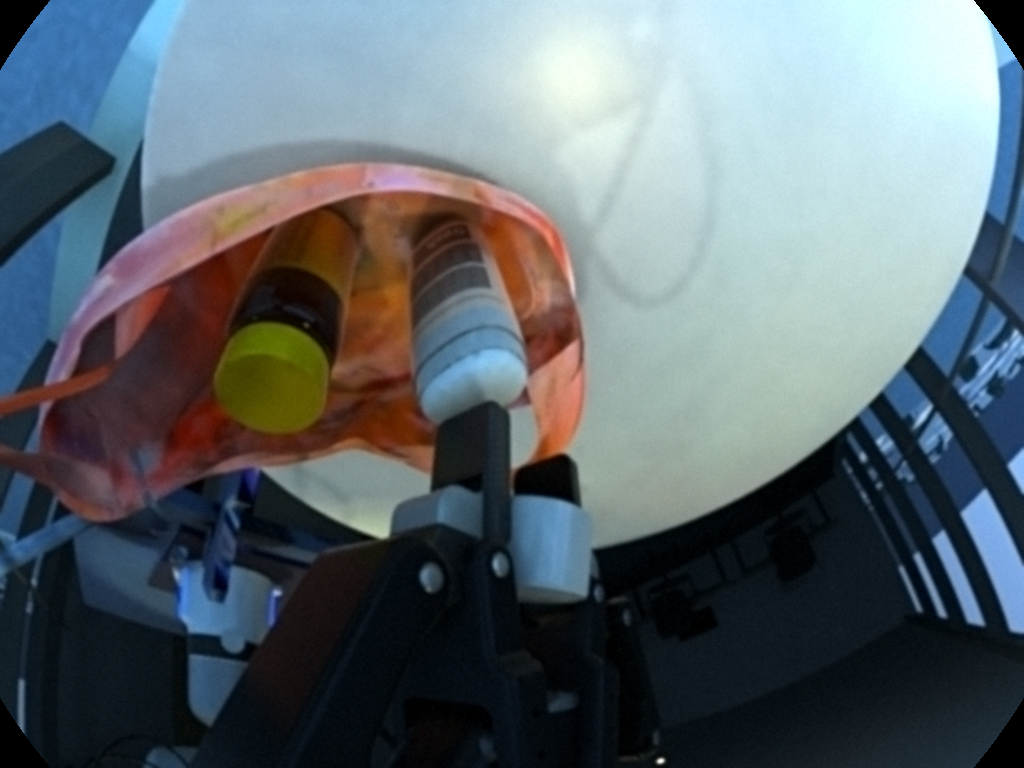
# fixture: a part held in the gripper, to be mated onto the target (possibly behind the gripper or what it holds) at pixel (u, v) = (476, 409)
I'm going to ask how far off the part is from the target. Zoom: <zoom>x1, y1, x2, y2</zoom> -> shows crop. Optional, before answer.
<zoom>400, 330, 660, 590</zoom>
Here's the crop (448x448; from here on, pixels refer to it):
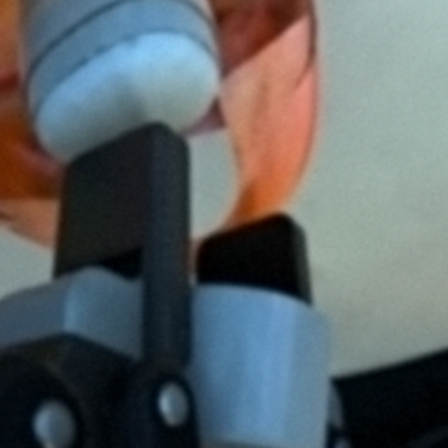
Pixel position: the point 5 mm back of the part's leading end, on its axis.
(189, 355)
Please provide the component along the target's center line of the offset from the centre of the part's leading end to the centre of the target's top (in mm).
40.7
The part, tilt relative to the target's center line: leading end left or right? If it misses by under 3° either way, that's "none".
right
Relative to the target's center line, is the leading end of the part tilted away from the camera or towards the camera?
towards
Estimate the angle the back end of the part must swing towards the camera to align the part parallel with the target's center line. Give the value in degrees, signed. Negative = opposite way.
6
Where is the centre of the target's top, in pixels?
(132, 137)
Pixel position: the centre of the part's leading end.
(193, 325)
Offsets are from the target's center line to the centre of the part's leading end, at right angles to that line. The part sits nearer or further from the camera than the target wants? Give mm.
Nearer, 1.3 mm.
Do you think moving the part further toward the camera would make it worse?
Yes
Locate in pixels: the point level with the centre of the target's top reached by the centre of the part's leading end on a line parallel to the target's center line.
(149, 129)
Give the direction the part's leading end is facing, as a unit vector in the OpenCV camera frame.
[0.13, -0.80, 0.58]
